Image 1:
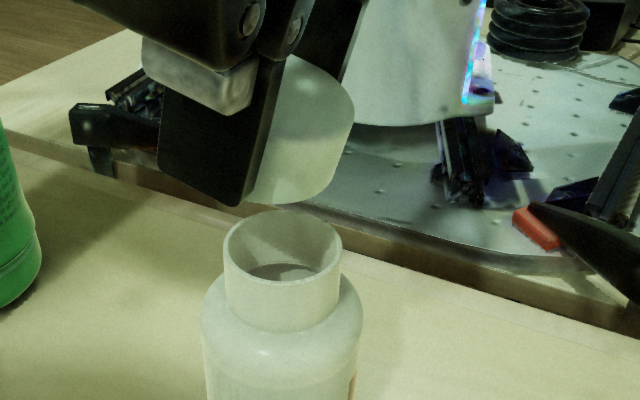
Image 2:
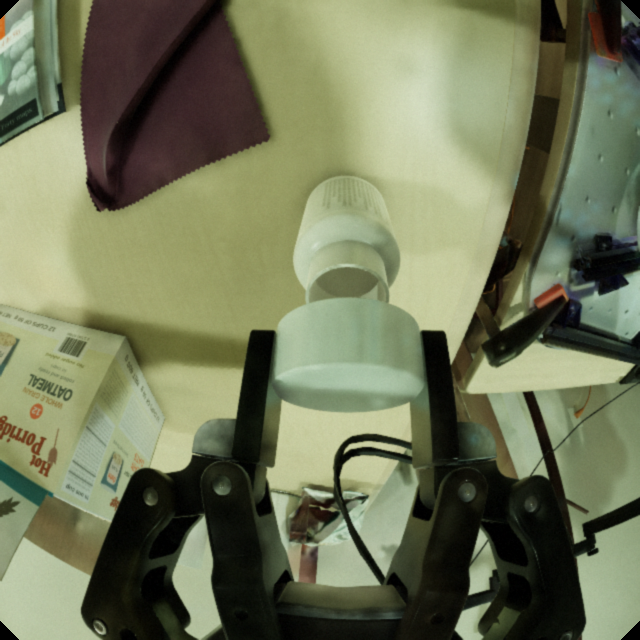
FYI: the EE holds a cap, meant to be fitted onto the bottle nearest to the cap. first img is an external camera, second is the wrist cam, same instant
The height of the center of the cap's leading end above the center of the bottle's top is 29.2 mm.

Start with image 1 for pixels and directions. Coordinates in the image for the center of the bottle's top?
[283, 243]
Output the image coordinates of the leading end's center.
[253, 147]
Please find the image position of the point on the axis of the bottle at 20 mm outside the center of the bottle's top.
[283, 184]
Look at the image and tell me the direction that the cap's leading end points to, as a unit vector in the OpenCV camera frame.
[-0.29, 0.74, 0.61]
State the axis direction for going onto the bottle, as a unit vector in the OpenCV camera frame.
[-0.04, 0.83, 0.56]
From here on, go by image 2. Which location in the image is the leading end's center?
[348, 338]
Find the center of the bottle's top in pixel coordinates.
[347, 299]
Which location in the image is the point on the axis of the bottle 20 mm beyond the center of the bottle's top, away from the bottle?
[347, 336]
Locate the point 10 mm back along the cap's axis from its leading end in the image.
[348, 368]
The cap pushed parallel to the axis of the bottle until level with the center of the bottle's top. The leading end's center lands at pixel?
[347, 281]
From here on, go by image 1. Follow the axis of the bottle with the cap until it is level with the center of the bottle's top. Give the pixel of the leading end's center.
[255, 235]
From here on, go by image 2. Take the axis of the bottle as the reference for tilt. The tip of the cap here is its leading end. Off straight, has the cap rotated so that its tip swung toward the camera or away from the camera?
Toward the camera
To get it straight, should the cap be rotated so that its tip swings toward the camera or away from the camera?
Away from the camera
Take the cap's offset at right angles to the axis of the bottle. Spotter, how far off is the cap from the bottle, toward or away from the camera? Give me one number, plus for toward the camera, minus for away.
+8.8 mm
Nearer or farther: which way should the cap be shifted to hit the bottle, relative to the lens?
Farther
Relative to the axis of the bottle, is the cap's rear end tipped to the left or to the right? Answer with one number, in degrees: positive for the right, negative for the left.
0
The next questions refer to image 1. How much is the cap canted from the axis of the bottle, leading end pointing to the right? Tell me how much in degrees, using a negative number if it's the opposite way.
-14
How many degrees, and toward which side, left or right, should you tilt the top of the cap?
14 degrees, left
